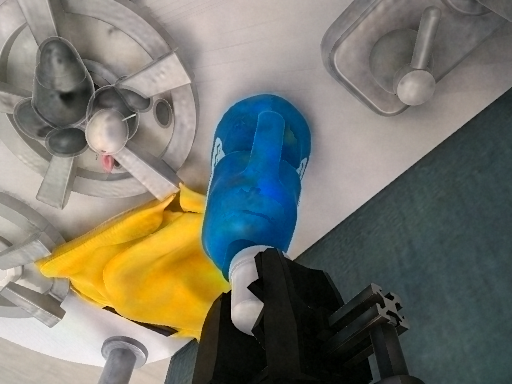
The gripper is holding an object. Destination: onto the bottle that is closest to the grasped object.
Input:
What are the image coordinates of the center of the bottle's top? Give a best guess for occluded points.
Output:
(240, 273)
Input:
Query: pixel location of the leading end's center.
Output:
(262, 269)
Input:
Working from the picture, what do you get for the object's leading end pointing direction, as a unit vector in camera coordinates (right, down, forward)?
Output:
[0.07, -0.55, 0.83]
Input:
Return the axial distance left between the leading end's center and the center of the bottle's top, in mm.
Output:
3.9
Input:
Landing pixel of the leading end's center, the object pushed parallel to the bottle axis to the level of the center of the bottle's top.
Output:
(263, 262)
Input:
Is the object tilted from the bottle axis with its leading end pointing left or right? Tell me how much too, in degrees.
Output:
1° left
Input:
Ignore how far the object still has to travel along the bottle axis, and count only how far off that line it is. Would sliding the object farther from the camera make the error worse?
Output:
No
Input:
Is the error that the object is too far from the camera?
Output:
No
